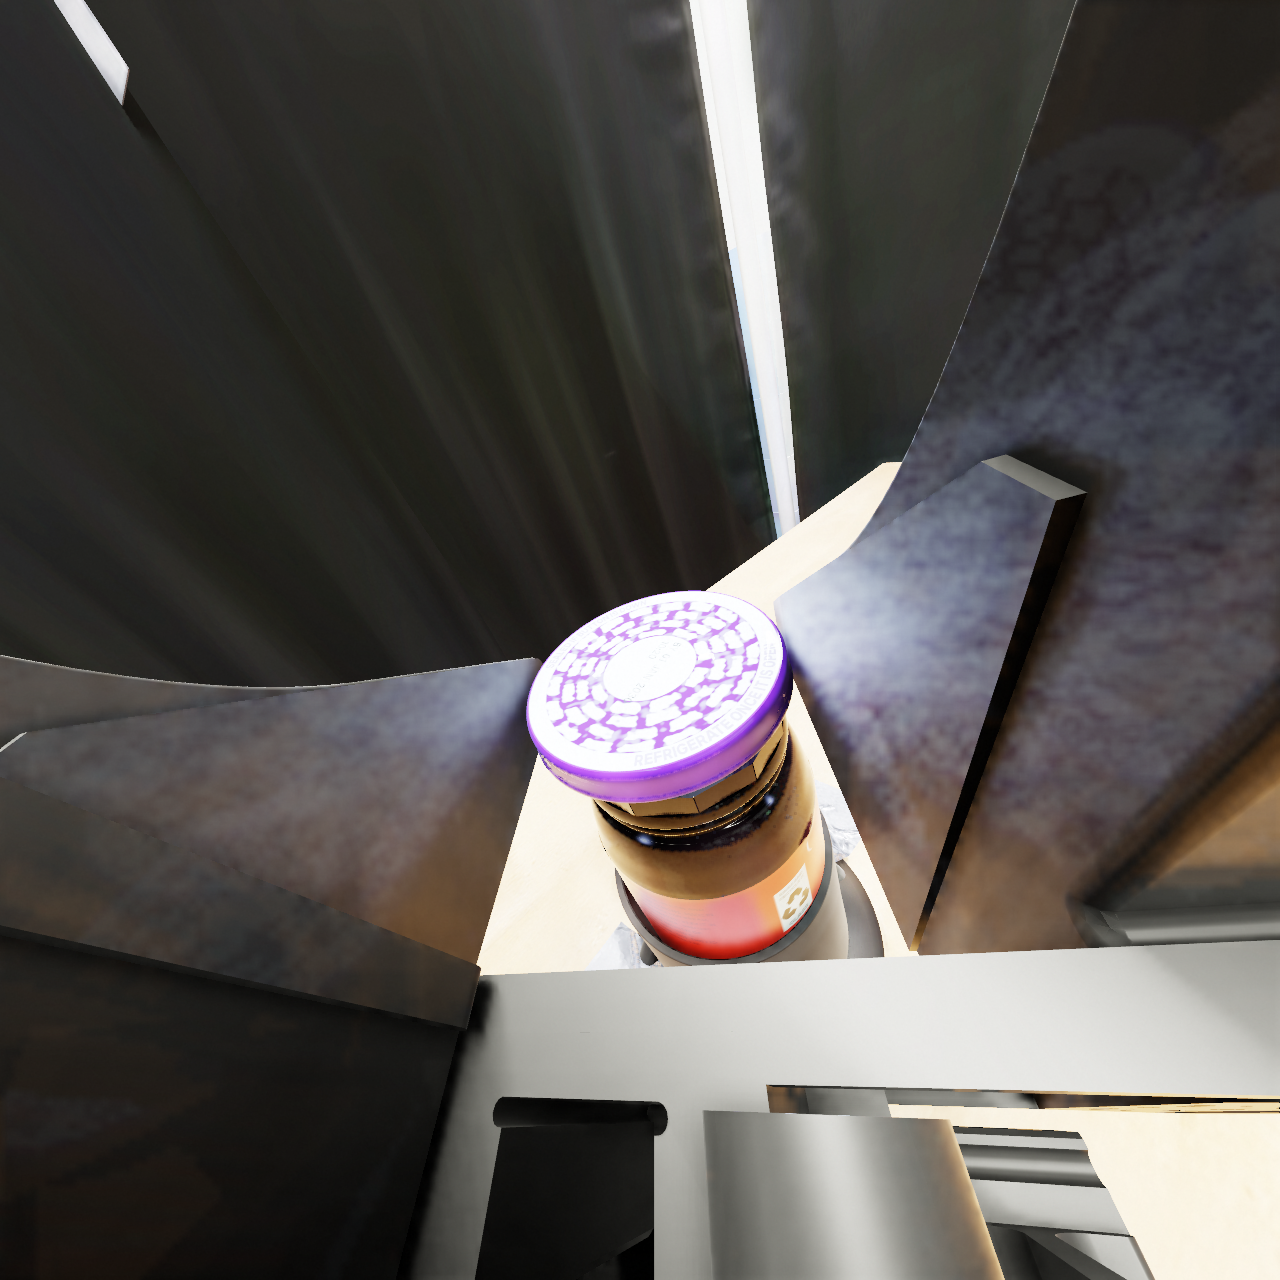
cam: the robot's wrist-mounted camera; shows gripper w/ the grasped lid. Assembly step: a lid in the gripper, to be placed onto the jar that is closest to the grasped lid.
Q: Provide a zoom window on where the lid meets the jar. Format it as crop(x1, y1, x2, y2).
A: crop(420, 540, 840, 960)
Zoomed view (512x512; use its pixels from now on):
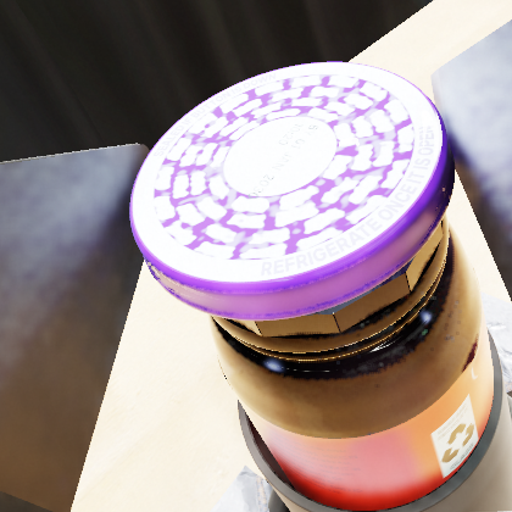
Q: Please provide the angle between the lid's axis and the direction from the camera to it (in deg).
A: 49.3 degrees
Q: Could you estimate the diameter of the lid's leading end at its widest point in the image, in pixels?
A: 325 px
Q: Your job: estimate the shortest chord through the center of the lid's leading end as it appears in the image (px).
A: 220 px
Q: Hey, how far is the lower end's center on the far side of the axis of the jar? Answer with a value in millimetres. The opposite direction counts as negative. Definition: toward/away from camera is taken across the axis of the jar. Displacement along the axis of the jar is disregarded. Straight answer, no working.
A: -5.2
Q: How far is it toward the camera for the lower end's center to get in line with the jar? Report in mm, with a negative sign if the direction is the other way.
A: -5.2
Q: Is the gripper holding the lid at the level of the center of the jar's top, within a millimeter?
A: No
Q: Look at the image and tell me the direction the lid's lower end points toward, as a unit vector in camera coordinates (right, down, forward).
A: [0.30, 0.77, 0.56]
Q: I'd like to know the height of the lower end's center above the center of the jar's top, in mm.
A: 13.3 mm
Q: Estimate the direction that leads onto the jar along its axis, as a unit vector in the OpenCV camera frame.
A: [0.30, 0.80, 0.52]
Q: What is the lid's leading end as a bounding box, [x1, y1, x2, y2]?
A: [141, 86, 455, 323]
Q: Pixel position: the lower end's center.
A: (288, 178)
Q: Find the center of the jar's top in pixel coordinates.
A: (305, 205)
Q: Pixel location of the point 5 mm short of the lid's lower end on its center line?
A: (281, 161)
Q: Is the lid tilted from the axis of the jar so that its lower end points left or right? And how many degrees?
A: 0.0 degrees
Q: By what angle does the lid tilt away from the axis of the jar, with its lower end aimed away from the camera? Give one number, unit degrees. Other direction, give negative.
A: 2.6
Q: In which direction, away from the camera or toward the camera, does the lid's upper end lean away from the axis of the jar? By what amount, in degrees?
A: Toward, 2.6 degrees
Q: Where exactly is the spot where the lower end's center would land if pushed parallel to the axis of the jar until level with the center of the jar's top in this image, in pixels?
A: (305, 222)
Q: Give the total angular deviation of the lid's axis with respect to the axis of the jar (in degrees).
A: 2.6 degrees
